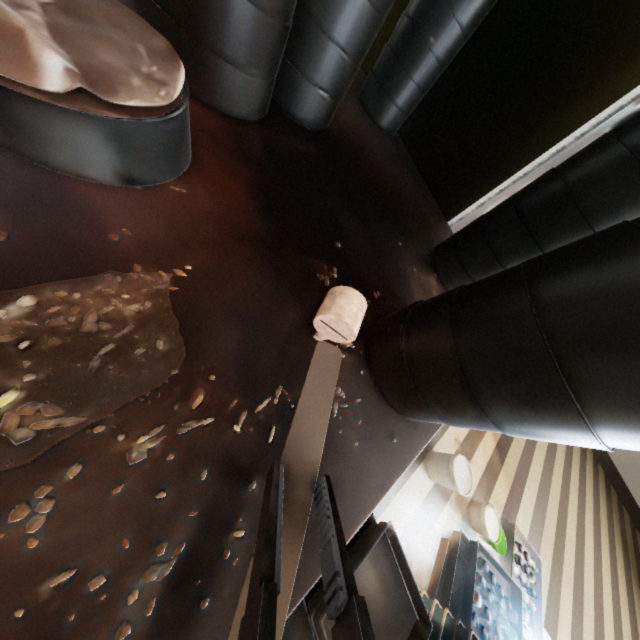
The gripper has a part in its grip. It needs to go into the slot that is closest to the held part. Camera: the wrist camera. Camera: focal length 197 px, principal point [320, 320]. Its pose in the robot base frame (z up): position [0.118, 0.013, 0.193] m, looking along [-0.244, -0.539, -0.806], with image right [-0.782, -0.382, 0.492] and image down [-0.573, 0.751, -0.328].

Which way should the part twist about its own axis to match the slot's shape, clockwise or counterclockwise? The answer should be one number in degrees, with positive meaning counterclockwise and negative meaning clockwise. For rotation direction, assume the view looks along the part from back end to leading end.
-5
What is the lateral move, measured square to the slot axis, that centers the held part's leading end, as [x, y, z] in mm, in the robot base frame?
[3.5, 0.0, 1.0]
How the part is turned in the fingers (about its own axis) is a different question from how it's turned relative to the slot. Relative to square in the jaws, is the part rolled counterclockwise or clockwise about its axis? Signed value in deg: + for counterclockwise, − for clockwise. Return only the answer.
-2
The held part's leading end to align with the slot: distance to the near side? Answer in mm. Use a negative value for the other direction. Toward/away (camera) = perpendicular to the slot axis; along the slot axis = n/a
2.3
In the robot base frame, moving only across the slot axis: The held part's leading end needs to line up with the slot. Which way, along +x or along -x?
+x
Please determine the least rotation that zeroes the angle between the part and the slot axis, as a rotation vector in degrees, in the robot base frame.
[-3, 0, -7]
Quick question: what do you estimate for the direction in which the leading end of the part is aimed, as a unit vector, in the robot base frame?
[0.13, -0.99, -0.05]
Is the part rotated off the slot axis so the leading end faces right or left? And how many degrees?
Left, 8°
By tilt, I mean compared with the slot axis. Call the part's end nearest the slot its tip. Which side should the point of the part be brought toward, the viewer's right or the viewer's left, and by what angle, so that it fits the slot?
The viewer's right, 8°
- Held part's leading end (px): [331, 344]
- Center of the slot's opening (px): [334, 330]
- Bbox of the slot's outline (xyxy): [322, 321, 345, 338]
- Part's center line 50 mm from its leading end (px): [317, 396]
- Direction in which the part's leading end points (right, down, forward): [0.25, -0.80, 0.54]
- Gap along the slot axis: 14.7 mm
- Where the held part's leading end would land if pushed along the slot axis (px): [336, 332]
